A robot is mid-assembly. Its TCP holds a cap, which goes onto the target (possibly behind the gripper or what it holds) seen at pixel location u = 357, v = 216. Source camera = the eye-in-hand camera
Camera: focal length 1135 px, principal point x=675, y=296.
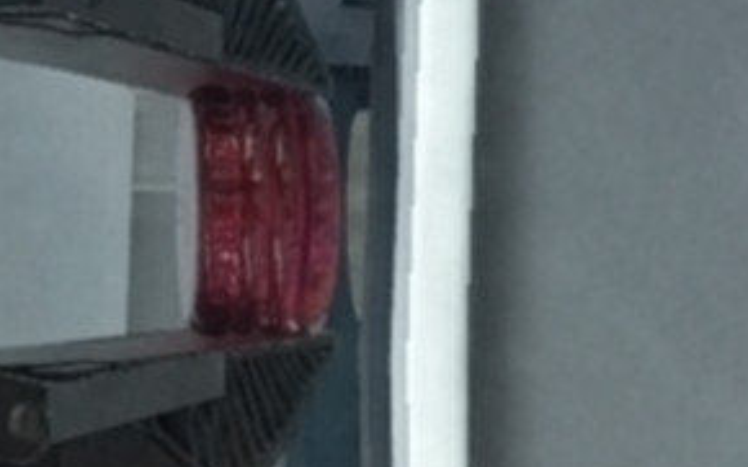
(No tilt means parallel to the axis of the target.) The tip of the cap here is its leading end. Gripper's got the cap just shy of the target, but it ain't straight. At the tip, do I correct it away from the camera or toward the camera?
Toward
